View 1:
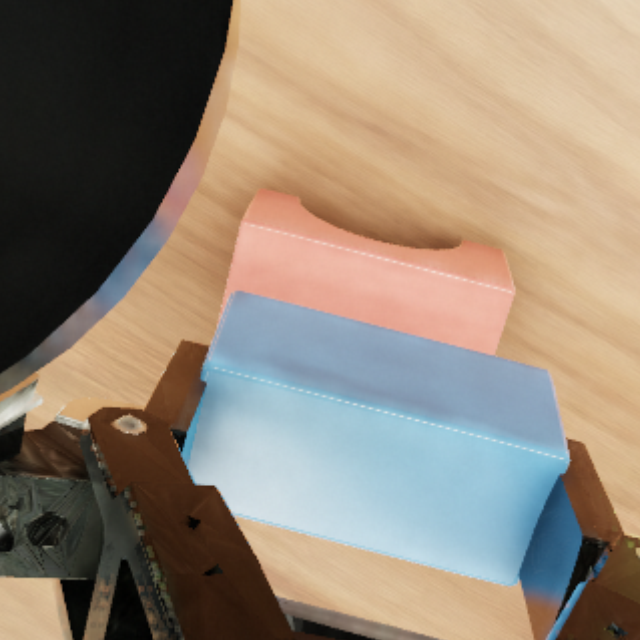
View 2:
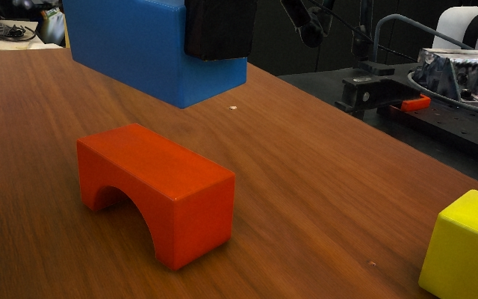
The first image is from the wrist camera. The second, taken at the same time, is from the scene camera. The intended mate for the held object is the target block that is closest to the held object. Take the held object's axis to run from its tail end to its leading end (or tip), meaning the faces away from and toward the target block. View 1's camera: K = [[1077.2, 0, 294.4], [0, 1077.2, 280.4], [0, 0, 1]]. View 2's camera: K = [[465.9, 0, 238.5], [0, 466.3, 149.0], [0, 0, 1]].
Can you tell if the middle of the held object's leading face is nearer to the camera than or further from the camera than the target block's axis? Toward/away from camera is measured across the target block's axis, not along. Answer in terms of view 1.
Further
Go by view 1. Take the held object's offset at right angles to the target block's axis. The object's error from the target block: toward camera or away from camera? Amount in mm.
Away from camera, 2.4 mm.
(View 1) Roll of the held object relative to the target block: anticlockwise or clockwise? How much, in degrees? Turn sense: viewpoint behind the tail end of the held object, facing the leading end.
Clockwise, 1°
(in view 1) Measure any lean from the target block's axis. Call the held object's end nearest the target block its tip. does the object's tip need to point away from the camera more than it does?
yes
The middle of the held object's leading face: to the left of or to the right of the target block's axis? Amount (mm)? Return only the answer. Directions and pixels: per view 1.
Right, 3.1 mm
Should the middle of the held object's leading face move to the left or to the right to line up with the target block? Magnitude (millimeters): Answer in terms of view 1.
Left, 3.1 mm
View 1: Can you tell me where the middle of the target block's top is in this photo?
(362, 317)
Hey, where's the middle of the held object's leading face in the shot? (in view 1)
(372, 391)
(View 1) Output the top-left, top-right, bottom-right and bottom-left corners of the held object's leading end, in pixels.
(232, 285), (553, 368), (505, 491), (202, 413)
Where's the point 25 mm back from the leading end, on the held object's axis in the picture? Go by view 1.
(366, 469)
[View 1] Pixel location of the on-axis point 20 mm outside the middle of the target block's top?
(359, 351)
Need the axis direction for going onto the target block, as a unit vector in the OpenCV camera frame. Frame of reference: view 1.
[0.09, -0.31, 0.95]
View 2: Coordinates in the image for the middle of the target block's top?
(152, 154)
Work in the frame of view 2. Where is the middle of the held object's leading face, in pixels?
(154, 71)
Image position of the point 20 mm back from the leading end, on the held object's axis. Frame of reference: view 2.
(149, 11)
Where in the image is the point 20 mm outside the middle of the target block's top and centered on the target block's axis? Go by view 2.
(152, 104)
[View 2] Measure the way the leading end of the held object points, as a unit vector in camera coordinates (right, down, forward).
[0.00, 0.86, 0.51]
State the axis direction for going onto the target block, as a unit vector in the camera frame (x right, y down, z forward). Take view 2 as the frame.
[-0.08, 0.90, 0.42]
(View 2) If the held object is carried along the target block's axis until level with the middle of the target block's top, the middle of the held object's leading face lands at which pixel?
(154, 159)
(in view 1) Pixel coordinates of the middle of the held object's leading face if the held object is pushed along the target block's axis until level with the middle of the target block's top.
(376, 328)
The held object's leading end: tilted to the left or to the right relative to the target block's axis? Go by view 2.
Right
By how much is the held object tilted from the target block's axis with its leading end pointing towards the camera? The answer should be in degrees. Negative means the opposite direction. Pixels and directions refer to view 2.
-5
